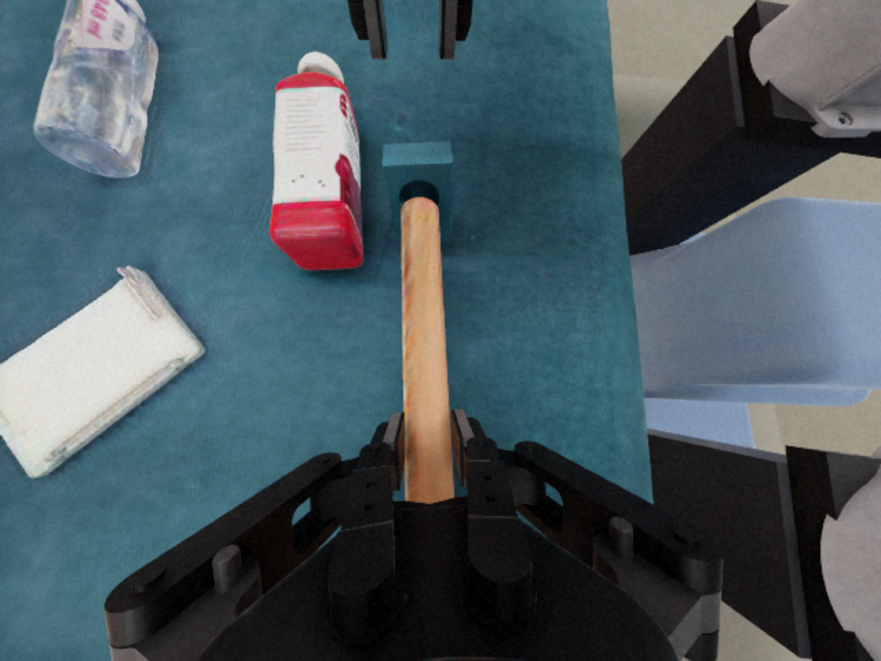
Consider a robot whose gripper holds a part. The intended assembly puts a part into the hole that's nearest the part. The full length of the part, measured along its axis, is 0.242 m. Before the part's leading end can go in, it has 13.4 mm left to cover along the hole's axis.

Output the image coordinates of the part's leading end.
[419, 209]
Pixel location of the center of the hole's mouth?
[419, 199]
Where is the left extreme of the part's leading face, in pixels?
[401, 209]
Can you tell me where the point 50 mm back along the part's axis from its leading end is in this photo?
[422, 273]
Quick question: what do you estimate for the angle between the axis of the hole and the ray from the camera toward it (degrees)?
37°
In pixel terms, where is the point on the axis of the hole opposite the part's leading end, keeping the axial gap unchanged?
[419, 211]
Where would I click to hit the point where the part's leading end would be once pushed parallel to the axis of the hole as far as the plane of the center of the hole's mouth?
[419, 197]
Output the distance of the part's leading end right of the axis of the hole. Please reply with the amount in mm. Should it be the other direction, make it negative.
0.1
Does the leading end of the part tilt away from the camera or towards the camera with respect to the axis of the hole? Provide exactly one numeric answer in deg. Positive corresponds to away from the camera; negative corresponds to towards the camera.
-12
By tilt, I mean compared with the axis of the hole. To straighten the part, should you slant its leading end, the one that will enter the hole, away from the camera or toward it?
away
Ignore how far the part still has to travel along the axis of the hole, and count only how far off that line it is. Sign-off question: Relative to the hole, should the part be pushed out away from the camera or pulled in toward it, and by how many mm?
Out away from the camera, 1.7 mm
